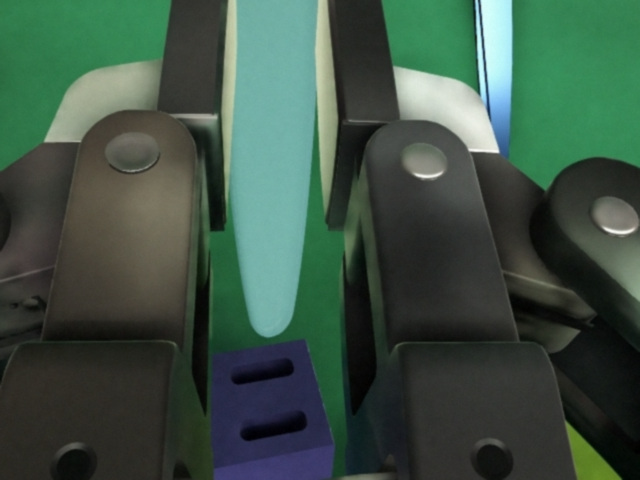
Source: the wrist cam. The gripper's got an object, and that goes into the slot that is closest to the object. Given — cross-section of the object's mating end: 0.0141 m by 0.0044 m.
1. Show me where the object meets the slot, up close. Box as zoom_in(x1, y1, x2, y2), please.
zoom_in(200, 130, 480, 410)
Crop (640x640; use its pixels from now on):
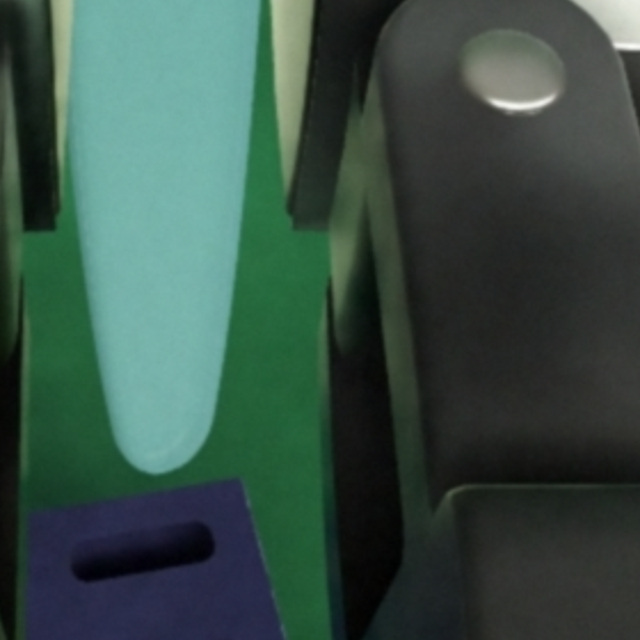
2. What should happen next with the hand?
Swing the object's tail end 11° toward the camera, pivoting on its leading end. Roll it 14° clockwise, as seen from its tail end. Move the object 2 mm left. Then push it straight in.
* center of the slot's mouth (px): (142, 551)
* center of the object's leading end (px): (163, 467)
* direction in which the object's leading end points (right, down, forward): [-0.04, 0.84, 0.55]
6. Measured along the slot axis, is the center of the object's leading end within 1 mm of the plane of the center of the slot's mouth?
no
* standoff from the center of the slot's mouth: 13 mm
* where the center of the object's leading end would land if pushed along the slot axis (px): (165, 548)
